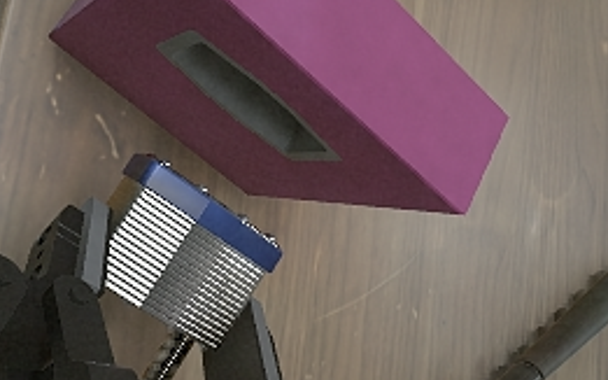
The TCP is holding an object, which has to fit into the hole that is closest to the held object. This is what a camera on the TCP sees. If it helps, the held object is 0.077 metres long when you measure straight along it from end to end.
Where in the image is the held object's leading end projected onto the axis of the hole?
[197, 184]

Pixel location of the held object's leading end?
[213, 195]

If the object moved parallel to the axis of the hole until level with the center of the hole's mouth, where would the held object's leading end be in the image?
[263, 112]

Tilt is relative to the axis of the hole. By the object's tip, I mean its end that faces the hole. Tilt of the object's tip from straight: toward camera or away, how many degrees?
Toward, 9°

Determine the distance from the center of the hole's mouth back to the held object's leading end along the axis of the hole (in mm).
31.7 mm

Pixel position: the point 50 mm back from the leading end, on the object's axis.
[120, 338]

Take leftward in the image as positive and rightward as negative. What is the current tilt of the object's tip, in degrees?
-2°

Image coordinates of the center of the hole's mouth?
[247, 102]
